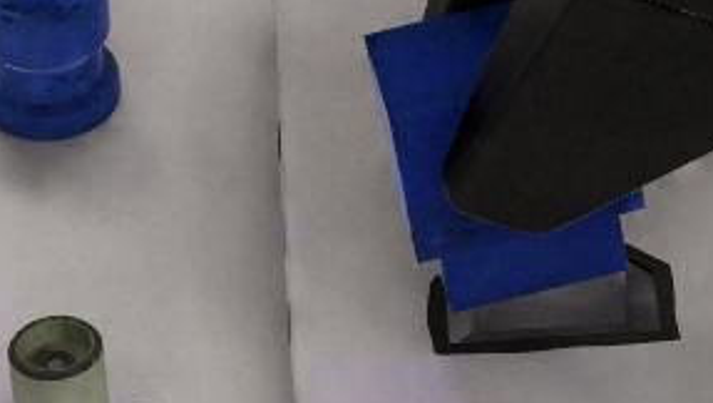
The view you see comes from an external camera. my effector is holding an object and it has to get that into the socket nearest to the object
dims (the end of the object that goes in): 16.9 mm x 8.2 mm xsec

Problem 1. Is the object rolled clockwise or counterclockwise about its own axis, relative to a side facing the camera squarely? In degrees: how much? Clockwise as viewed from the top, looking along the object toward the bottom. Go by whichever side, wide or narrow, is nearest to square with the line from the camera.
Counterclockwise, 5 deg
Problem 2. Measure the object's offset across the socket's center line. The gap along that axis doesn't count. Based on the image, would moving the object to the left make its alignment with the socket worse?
Yes
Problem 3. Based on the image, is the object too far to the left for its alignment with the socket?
Yes
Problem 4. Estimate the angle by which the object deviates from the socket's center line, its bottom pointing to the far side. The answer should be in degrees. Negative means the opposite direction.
1
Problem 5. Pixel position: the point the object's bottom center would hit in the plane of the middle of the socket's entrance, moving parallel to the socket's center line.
[532, 297]
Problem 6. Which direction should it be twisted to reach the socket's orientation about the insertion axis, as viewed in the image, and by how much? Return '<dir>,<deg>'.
clockwise,8
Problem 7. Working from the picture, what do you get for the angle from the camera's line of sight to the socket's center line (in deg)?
49 deg
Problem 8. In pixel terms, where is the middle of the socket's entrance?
[551, 297]
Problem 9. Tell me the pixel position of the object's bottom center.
[531, 264]
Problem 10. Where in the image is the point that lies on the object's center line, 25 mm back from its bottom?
[492, 57]
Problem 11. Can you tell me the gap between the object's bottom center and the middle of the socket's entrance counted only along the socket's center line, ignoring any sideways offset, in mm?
4 mm
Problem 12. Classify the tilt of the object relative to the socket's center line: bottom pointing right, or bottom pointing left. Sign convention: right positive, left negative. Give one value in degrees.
7
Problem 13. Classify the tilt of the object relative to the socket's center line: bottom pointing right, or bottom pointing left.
Right
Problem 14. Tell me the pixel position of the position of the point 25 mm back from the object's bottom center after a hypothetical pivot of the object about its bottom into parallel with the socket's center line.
[526, 52]
